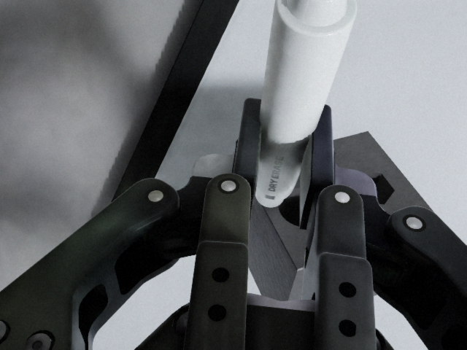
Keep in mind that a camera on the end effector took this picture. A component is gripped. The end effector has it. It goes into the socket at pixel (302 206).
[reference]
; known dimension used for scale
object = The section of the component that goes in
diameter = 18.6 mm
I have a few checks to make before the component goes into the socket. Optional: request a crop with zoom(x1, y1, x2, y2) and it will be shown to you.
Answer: zoom(150, 30, 370, 250)
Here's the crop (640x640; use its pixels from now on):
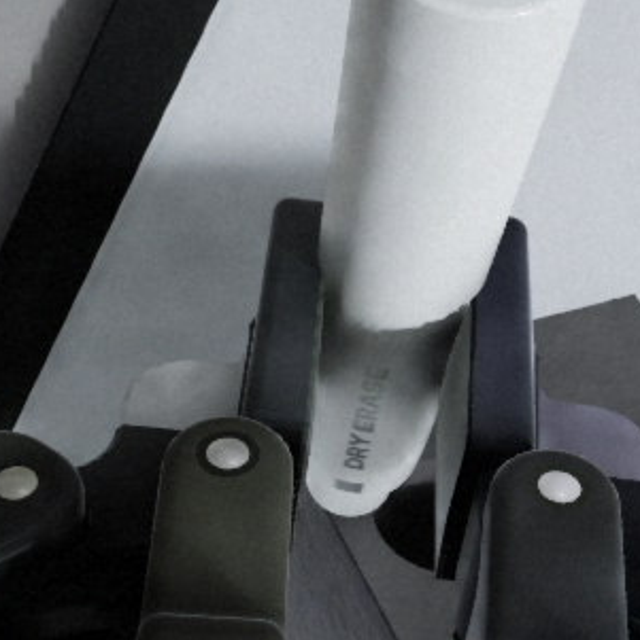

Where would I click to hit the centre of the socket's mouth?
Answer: (444, 514)

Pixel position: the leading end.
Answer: (348, 477)

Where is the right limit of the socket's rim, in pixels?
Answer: (516, 531)

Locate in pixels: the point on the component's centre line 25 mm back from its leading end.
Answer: (365, 409)

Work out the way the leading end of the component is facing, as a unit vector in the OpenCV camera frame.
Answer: [-0.02, 0.41, 0.91]

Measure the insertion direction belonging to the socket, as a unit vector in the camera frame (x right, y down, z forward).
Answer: [-0.06, 0.66, 0.75]

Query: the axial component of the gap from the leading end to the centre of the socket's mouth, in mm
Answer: 2.2

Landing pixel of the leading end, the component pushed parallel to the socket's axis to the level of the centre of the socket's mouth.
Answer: (346, 486)

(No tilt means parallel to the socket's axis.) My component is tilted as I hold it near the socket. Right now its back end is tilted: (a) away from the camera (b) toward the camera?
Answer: b

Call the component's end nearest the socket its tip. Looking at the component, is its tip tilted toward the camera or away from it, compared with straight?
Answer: away

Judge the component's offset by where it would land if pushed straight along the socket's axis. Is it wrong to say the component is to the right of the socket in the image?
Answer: Yes

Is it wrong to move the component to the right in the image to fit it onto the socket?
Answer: No

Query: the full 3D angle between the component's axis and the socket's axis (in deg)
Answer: 17
